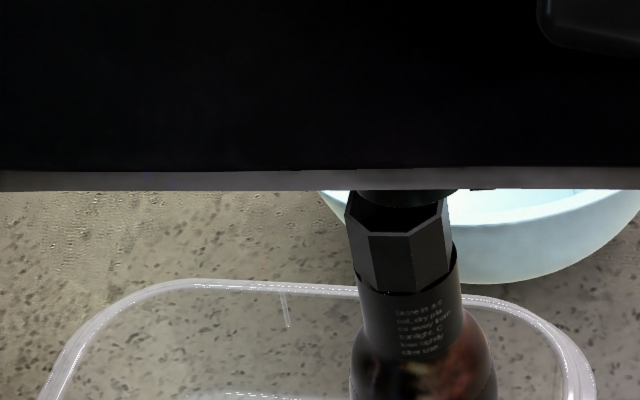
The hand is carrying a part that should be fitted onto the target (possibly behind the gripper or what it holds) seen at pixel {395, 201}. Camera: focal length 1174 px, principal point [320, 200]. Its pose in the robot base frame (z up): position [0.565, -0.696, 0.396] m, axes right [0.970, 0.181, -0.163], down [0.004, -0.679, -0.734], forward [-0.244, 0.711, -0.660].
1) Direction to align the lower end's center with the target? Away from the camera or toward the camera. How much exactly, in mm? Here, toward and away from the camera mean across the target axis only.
Toward, 7 mm
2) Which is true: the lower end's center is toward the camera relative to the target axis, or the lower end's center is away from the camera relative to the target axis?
Away
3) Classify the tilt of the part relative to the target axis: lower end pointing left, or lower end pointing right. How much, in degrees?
Left, 0.9°
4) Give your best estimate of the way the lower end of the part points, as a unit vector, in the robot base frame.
[0.01, -0.10, -0.99]
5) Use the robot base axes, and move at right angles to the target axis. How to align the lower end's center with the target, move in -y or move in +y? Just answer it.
-y
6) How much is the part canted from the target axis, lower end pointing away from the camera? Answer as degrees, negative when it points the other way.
-5.9
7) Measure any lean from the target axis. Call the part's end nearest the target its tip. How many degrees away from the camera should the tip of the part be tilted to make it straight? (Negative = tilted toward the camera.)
5.9°
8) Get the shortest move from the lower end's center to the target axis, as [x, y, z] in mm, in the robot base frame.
[-4.1, -8.7, 0.0]
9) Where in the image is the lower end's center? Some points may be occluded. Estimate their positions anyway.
[412, 171]
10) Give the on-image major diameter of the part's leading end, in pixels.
122 px
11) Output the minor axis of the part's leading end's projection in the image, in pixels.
70 px
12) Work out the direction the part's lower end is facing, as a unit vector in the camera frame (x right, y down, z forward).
[0.15, 0.80, 0.58]
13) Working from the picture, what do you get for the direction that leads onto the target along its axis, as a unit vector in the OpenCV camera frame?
[0.16, 0.73, 0.66]
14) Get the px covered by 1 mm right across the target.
3.6
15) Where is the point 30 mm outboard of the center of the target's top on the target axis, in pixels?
[381, 116]
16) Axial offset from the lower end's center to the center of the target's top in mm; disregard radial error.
3 mm
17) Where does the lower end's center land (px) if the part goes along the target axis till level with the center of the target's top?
[413, 180]
